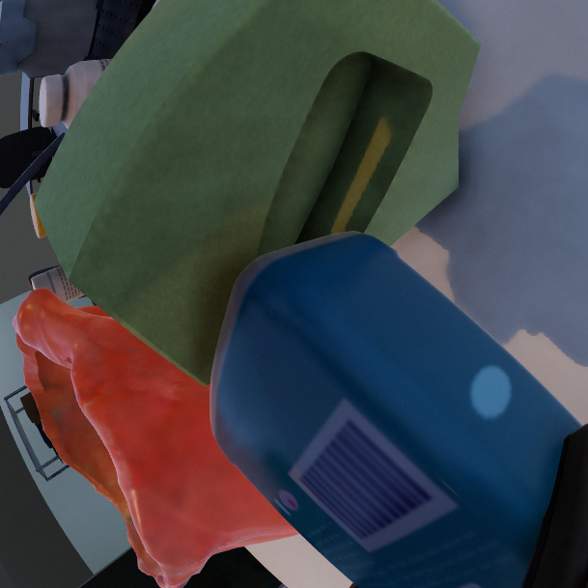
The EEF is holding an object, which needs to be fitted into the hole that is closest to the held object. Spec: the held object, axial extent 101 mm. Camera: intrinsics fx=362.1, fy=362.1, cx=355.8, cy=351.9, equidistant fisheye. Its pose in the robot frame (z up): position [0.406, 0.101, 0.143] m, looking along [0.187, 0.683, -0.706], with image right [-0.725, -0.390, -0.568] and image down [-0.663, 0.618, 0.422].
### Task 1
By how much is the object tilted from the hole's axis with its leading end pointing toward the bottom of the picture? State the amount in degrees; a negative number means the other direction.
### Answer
-1
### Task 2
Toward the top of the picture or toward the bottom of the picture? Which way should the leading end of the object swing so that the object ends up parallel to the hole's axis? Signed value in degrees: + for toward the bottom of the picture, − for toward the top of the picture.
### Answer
+1
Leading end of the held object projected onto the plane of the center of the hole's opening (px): [244, 315]
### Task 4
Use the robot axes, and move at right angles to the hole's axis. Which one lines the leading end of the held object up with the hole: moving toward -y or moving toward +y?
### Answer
-y
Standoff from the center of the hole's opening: 7.9 mm
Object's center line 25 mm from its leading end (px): [349, 420]
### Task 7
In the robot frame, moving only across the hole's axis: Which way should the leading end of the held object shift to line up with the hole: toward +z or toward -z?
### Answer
-z
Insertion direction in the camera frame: [-0.72, -0.66, 0.19]
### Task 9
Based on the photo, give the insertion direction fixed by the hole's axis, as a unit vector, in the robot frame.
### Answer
[1.00, 0.00, 0.00]
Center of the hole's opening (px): [336, 203]
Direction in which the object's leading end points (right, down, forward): [-0.71, -0.67, 0.20]
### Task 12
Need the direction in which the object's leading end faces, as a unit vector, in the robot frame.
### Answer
[1.00, 0.00, -0.02]
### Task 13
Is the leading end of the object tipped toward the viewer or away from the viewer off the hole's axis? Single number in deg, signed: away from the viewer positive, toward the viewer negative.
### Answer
+1
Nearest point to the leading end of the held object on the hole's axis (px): [363, 223]
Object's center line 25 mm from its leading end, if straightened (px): [350, 419]
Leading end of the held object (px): [267, 338]
